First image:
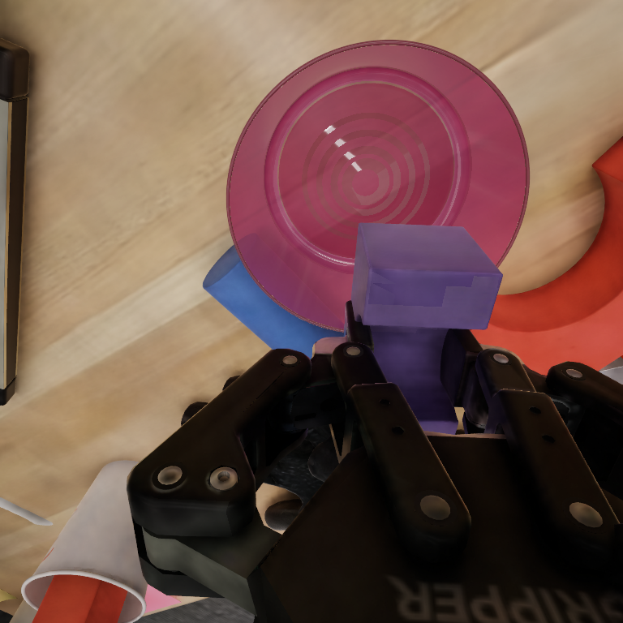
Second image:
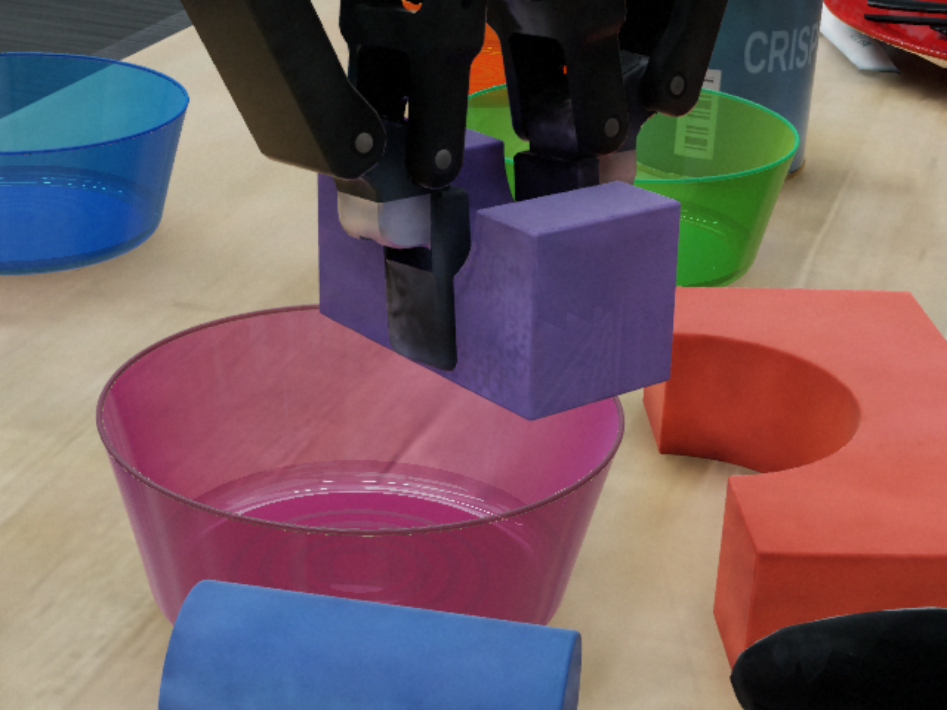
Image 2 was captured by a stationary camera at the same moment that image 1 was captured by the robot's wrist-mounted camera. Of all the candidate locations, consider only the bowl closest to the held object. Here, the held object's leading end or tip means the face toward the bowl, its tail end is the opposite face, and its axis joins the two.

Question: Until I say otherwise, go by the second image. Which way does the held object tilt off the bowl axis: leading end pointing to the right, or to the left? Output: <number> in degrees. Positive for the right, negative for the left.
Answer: 1
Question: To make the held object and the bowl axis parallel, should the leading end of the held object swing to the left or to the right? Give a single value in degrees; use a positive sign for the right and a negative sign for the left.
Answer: -1
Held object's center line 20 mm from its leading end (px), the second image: [488, 257]
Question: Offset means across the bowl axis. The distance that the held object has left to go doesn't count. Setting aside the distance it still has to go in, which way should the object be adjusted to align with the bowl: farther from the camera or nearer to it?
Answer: Farther
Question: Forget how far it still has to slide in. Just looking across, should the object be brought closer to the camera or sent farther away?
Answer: farther away
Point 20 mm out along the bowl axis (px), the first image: [380, 236]
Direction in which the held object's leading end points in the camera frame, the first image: [0.01, -0.52, 0.86]
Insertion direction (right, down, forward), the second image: [-0.04, 0.91, 0.41]
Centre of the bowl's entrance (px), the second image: [362, 403]
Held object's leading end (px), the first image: [396, 314]
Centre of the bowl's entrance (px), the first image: [374, 215]
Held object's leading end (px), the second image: [487, 346]
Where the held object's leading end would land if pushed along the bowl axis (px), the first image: [388, 284]
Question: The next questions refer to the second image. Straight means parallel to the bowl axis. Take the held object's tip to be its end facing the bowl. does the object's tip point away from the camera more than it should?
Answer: no
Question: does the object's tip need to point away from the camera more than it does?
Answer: yes
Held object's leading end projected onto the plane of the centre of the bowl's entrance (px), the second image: [482, 445]
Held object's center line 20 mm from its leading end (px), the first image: [404, 344]
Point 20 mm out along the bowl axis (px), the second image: [364, 322]
